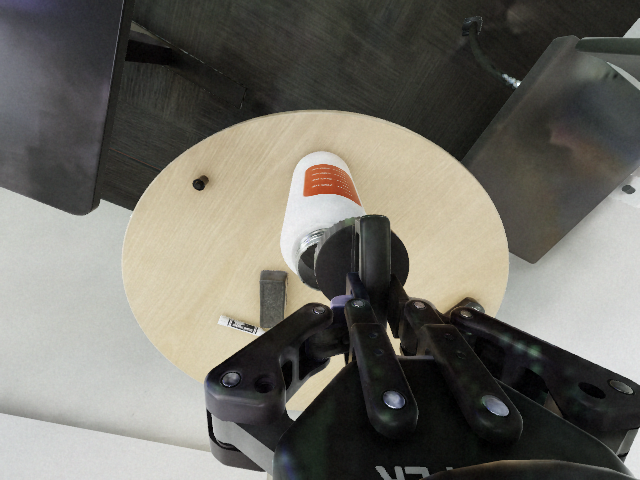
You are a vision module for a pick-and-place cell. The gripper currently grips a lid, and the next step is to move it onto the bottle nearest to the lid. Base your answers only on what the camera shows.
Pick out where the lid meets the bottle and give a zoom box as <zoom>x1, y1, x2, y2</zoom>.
<zoom>250, 150, 470, 370</zoom>
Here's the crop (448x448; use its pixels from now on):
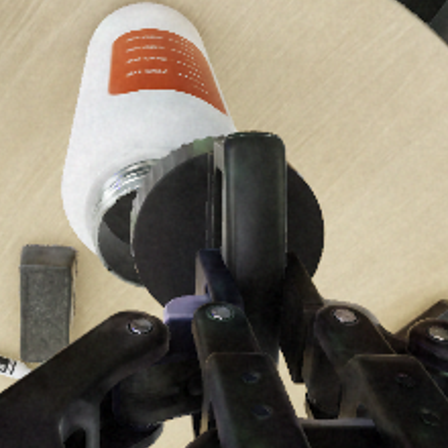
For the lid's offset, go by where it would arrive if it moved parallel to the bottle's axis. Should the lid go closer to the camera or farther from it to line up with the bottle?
Farther
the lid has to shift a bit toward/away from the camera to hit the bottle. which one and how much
away, 14.5 mm
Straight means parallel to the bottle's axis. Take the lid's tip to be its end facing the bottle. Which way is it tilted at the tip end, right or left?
left
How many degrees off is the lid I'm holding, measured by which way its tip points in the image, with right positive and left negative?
-2°
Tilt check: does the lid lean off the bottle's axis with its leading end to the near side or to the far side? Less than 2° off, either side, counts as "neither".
far side
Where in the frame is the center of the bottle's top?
[160, 239]
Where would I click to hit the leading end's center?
[219, 221]
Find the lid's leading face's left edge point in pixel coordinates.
[131, 236]
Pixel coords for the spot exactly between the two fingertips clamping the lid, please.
[244, 279]
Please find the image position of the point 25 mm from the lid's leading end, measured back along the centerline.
[230, 248]
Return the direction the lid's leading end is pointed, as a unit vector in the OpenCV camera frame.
[-0.02, -0.29, 0.96]
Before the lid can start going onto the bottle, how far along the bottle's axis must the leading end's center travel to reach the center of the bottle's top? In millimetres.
13.6 mm
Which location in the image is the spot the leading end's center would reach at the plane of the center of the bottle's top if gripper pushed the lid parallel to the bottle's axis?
[214, 202]
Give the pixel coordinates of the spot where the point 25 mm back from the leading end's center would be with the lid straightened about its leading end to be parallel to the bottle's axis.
[229, 262]
